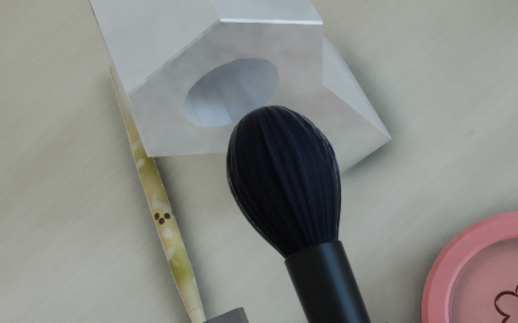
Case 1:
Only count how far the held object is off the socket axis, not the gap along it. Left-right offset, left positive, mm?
-4 mm

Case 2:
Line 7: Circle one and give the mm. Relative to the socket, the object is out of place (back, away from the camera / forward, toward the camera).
Forward, toward the camera, 5 mm

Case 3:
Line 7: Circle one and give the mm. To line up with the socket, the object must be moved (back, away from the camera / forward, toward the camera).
Back, away from the camera, 5 mm

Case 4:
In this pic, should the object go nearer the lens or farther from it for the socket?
Farther

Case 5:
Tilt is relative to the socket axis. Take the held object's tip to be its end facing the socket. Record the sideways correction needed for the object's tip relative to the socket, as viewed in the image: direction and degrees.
Left, 5.3°

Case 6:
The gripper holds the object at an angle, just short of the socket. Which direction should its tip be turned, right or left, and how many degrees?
Left, 5.3 degrees

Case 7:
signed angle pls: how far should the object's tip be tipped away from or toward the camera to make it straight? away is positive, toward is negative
+11.1°

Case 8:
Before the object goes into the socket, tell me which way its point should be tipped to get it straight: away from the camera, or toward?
Away
